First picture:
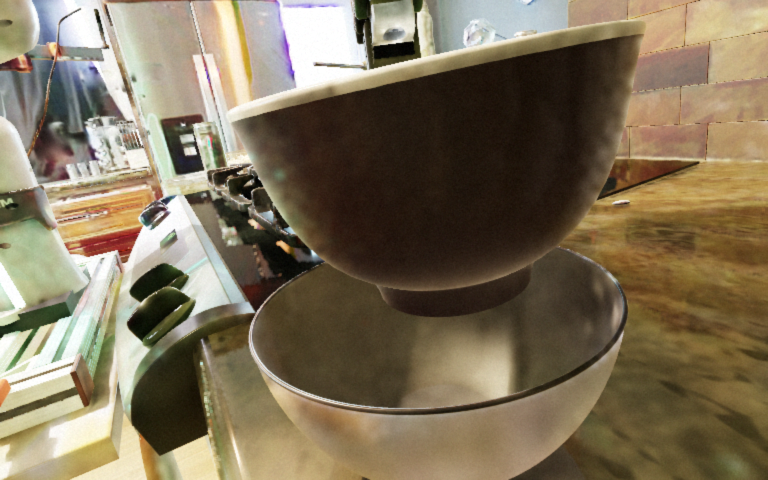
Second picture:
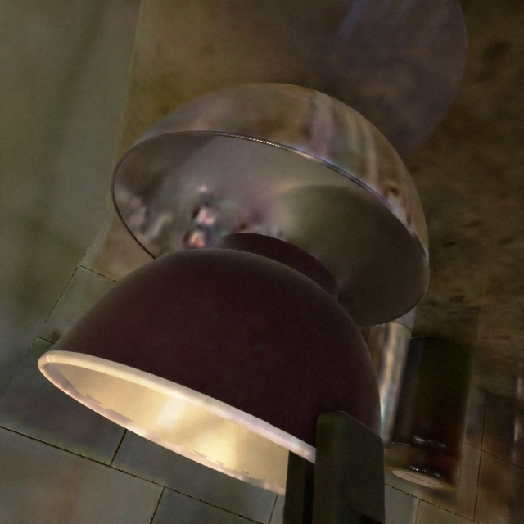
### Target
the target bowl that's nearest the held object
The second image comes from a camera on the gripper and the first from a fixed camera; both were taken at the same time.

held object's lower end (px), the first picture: [453, 278]
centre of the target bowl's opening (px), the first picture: [426, 289]
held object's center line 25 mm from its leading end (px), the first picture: [442, 210]
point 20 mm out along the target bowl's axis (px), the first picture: [419, 235]
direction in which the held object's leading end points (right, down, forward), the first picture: [0.19, 0.93, 0.31]
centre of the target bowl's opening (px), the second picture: [261, 254]
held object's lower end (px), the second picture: [273, 274]
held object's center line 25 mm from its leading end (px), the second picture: [250, 330]
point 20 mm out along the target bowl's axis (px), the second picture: [244, 299]
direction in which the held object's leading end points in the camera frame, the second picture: [0.35, -0.80, 0.48]
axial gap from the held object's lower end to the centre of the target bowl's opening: 2.9 mm
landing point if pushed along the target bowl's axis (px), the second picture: [275, 268]
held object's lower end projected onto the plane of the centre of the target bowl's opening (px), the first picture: [454, 286]
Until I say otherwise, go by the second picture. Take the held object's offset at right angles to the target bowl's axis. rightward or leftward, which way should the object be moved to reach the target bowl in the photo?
leftward
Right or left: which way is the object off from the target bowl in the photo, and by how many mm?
Right, 7.1 mm
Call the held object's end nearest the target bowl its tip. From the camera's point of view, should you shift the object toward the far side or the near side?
The near side
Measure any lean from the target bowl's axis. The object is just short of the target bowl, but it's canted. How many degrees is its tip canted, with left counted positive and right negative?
-3°
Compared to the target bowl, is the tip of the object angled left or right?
Right.
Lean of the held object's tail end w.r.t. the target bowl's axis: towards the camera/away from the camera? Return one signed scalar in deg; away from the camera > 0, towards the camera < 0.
-1
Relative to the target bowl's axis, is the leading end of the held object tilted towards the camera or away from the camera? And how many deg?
1 degree away
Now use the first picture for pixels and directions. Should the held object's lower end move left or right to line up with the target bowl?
left
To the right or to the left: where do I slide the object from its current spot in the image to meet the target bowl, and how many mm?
To the left, 9.8 mm
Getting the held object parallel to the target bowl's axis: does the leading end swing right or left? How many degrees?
3 degrees left
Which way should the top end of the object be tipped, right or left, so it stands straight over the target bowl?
It should be tipped right.
